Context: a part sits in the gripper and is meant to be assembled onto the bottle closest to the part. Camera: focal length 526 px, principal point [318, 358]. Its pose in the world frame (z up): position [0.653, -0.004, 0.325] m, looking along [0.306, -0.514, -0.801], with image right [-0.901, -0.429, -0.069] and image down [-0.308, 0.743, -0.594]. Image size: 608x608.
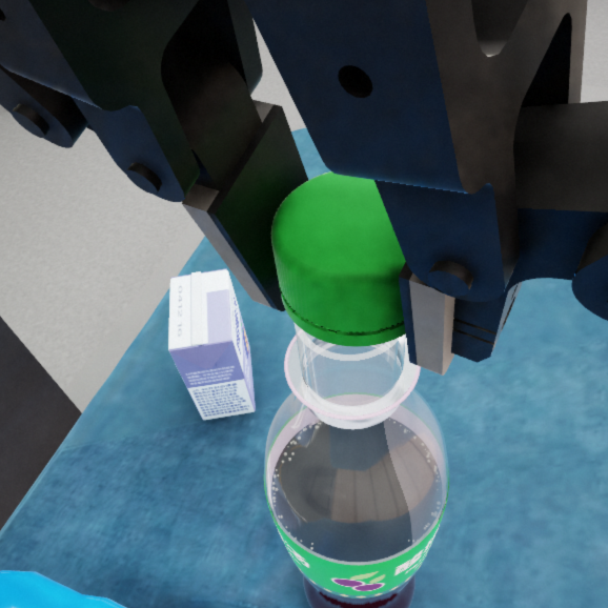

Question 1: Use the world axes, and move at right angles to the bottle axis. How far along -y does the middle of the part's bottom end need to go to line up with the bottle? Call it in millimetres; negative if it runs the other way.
2

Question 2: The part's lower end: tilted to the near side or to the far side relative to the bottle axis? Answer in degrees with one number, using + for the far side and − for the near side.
2

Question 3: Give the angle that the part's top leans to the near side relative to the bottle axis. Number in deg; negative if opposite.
2

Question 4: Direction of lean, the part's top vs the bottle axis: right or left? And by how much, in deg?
1° left

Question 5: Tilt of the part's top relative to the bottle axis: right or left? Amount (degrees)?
1° left

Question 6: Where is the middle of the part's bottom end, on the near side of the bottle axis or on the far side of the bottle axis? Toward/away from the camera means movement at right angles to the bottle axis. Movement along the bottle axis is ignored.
near side

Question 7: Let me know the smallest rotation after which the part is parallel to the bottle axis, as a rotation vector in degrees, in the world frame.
[2, 0, 0]

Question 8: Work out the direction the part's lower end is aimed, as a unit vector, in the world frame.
[0.00, -0.04, -1.00]

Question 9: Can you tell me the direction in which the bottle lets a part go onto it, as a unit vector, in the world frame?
[0.00, 0.00, -1.00]

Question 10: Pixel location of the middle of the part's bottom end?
[358, 284]

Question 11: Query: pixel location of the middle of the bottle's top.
[350, 315]

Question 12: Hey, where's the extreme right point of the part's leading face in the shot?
[437, 280]

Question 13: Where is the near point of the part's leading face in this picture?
[360, 347]

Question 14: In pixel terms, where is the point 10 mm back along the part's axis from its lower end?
[356, 246]

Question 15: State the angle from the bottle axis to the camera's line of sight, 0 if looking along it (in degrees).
41

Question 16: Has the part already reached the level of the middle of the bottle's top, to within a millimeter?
no

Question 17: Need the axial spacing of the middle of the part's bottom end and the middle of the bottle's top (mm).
12

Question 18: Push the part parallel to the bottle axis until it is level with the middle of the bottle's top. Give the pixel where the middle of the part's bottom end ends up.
[358, 324]

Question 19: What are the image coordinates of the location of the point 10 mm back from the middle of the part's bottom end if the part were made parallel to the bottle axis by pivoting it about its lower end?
[357, 245]

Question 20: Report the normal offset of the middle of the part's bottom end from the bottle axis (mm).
3
